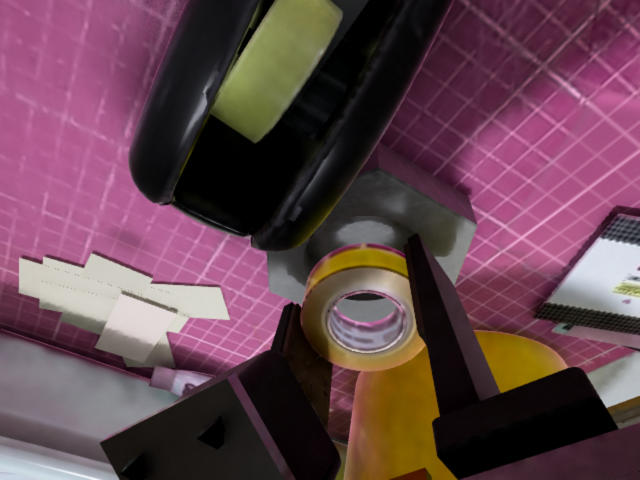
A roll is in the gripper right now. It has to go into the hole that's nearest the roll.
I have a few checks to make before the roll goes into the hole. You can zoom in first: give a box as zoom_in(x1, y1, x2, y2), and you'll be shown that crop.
zoom_in(220, 180, 450, 410)
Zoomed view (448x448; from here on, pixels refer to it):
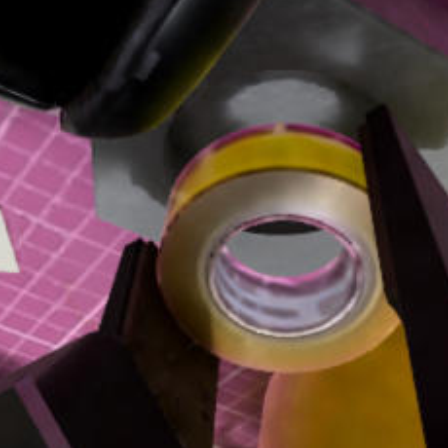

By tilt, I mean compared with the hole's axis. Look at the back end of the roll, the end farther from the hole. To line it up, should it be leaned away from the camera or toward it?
Away

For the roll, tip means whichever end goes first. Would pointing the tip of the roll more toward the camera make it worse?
No

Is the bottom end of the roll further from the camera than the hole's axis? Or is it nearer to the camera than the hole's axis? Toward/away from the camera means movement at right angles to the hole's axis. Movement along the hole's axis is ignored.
further

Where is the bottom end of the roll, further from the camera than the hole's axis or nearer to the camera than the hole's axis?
further

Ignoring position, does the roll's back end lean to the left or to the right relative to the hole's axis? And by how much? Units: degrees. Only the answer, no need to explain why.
1° left
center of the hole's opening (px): (280, 160)
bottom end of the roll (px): (284, 225)
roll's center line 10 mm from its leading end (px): (284, 258)
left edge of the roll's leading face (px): (167, 226)
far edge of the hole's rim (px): (283, 235)
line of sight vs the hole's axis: 46°
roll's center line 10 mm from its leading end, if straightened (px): (285, 268)
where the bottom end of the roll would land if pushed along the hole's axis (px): (282, 172)
